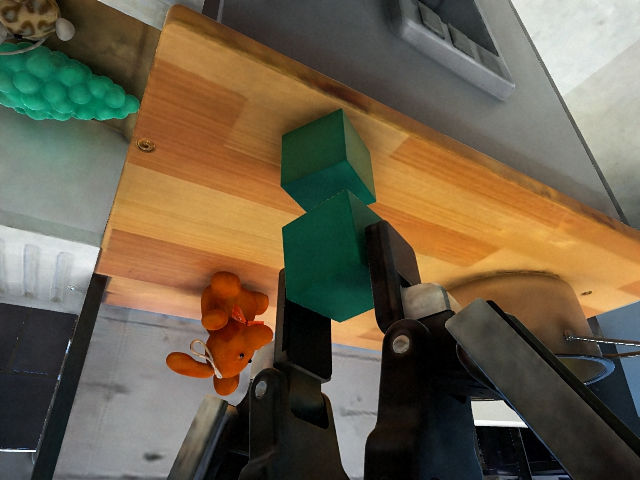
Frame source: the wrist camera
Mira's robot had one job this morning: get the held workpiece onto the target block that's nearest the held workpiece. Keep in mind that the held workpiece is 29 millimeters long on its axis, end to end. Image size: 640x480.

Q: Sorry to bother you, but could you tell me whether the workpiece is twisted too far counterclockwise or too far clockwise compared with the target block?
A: Counterclockwise

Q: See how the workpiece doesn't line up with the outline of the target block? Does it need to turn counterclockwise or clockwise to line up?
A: clockwise

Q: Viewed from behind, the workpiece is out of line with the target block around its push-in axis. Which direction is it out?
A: Counterclockwise

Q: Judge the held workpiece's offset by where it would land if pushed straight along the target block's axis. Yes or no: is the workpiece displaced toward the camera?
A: Yes

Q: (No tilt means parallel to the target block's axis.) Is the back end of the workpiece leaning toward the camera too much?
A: Yes

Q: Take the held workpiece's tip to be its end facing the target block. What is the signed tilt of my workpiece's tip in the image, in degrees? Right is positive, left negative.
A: -5°

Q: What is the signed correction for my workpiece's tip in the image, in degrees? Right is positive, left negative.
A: 5°

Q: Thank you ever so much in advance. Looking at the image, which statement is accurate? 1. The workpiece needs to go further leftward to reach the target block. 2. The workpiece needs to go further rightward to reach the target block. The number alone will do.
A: 1

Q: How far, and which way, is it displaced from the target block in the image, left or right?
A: 2.1 mm right

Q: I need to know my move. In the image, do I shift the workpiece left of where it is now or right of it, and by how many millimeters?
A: Left of it, 2.1 mm
